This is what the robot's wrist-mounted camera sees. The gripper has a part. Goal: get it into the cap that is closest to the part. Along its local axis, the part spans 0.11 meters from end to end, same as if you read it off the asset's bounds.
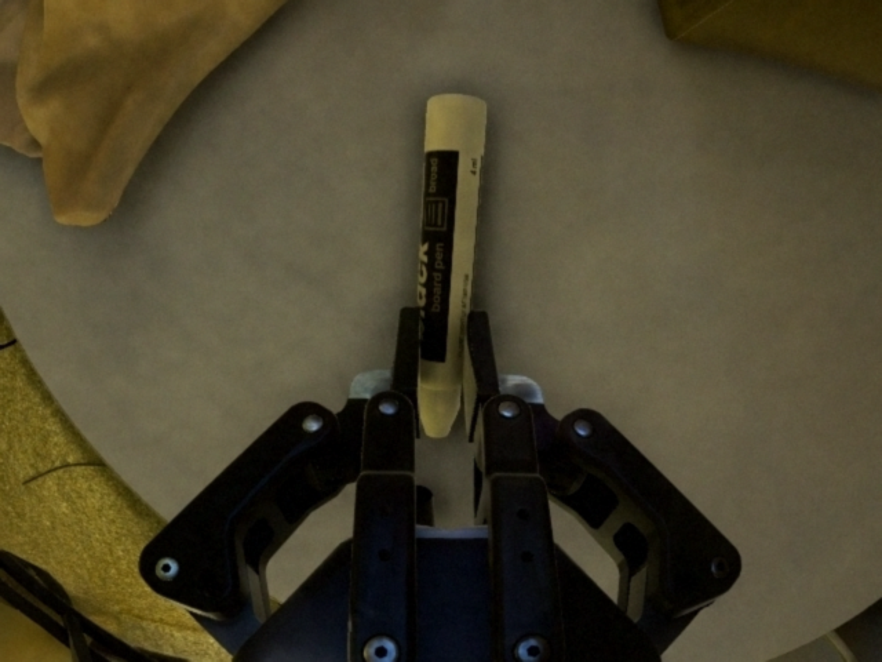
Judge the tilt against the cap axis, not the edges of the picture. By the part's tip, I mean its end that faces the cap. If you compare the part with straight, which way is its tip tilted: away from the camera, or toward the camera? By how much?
Away from the camera, 2 degrees

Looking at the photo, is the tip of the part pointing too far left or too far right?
It's pointing too far left.

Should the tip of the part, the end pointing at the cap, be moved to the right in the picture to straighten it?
Yes

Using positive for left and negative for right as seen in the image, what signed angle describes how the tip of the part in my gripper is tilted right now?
2°

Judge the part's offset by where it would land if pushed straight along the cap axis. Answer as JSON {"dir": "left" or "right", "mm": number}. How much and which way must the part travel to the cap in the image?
{"dir": "left", "mm": 8.2}

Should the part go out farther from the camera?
No

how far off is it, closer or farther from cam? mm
farther, 2.0 mm

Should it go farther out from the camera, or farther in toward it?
Farther in toward the camera, 2.0 mm.
